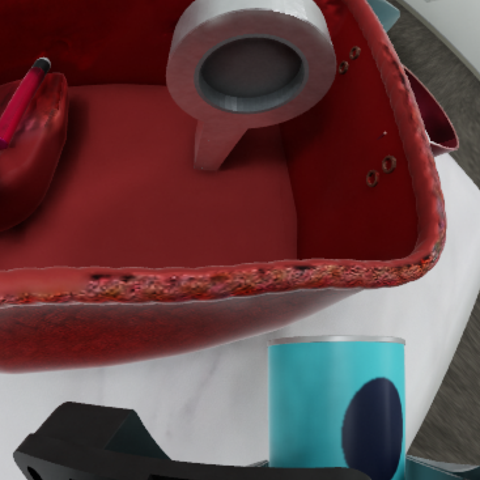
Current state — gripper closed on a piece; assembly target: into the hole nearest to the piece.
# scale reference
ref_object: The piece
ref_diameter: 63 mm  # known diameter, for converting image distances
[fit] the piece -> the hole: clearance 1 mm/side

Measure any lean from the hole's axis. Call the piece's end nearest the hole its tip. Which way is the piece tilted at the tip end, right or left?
Right
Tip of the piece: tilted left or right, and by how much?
Right by 8°
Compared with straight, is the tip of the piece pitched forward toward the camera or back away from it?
The tip is pitched back away from the camera.
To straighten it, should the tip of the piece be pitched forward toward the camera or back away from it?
The tip should be pitched forward toward the camera.
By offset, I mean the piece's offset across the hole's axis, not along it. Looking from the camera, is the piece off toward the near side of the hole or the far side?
Far side
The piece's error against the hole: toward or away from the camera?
Away
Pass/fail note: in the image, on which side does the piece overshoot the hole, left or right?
Right
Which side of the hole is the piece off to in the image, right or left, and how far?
Right, 26 mm
